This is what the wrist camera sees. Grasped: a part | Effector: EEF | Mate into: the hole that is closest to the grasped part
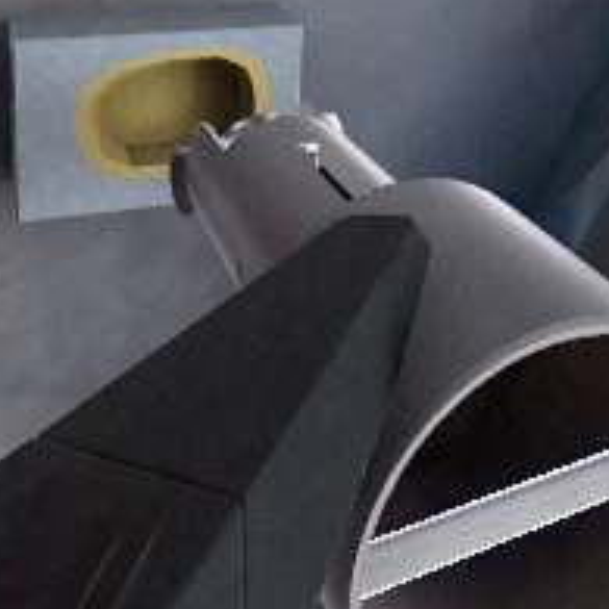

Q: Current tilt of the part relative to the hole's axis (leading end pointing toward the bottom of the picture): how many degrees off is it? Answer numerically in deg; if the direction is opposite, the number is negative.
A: +1
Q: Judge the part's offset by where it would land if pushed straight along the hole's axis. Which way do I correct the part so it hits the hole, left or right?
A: left
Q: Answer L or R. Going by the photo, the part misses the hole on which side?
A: R
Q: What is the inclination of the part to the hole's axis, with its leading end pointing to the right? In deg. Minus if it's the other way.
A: -1
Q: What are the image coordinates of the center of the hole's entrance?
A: (176, 111)
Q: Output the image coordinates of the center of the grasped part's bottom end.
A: (256, 158)
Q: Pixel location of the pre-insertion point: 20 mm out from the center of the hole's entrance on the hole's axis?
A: (195, 146)
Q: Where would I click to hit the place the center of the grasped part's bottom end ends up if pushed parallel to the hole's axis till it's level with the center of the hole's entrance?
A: (220, 108)
